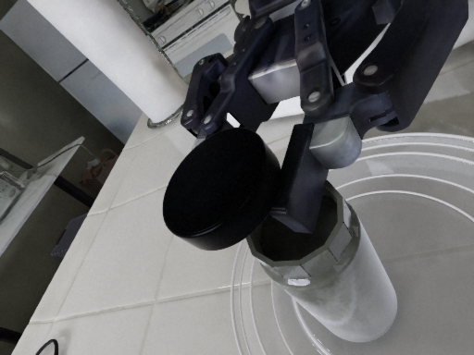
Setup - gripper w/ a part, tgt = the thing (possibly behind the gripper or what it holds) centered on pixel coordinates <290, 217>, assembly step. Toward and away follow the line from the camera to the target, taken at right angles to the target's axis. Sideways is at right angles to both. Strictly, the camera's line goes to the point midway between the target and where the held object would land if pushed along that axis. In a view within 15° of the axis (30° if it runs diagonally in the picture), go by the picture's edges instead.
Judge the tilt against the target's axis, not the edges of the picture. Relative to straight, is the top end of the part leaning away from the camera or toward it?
It leans 2 degrees toward the camera.

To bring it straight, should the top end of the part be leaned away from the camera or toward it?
Lean it 2 degrees away from the camera.

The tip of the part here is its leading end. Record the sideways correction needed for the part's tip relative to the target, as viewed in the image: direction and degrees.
Left, 5°

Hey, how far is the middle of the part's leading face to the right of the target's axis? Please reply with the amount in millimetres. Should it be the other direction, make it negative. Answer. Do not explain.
-12

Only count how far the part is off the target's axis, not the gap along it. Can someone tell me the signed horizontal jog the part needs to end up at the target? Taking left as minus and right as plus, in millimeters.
+12 mm

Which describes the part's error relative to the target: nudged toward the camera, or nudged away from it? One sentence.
It's nudged away from the camera.

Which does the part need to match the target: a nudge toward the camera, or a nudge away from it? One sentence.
It needs a nudge toward the camera.

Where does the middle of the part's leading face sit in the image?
[227, 193]

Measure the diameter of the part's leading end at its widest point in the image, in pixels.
122 px

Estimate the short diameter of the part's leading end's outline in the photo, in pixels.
78 px

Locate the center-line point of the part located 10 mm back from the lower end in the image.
[211, 179]

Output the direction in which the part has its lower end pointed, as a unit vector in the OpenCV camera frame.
[0.57, 0.54, 0.62]

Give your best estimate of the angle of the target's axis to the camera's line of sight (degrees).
41 degrees

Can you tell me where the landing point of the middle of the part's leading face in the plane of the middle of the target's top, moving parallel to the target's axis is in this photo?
[250, 217]

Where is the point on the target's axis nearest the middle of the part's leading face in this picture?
[269, 190]
